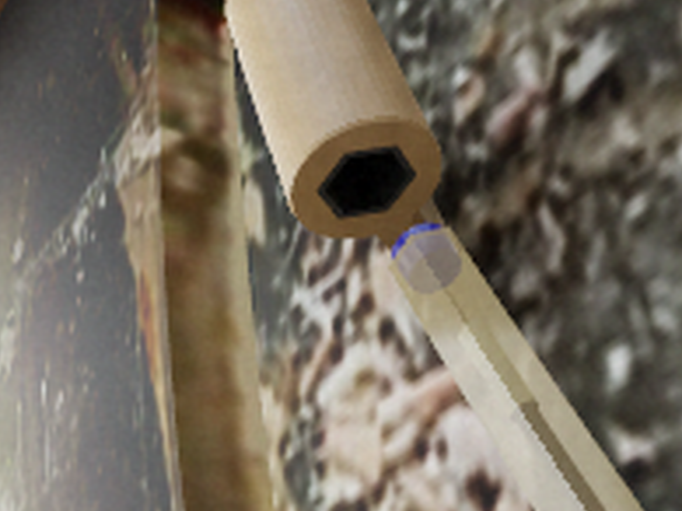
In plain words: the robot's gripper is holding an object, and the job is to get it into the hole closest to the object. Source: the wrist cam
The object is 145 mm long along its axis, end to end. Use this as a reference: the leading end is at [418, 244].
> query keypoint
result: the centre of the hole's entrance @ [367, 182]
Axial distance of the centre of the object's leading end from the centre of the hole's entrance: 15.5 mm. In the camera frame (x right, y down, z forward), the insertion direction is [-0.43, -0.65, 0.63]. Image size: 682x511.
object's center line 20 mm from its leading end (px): [513, 395]
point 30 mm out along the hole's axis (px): [466, 405]
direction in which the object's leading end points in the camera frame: [-0.50, -0.57, 0.66]
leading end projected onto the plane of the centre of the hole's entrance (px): [370, 138]

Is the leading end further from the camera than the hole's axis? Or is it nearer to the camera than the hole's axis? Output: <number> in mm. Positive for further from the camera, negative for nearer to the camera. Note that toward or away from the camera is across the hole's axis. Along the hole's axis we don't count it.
-6

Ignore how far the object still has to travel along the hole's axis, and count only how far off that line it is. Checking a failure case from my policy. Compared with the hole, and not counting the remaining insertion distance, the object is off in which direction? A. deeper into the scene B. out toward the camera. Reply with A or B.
B

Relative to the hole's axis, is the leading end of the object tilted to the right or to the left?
left

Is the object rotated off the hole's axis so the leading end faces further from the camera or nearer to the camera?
further

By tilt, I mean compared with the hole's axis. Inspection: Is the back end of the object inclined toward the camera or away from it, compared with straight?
The back end is inclined 3.9° toward the camera.
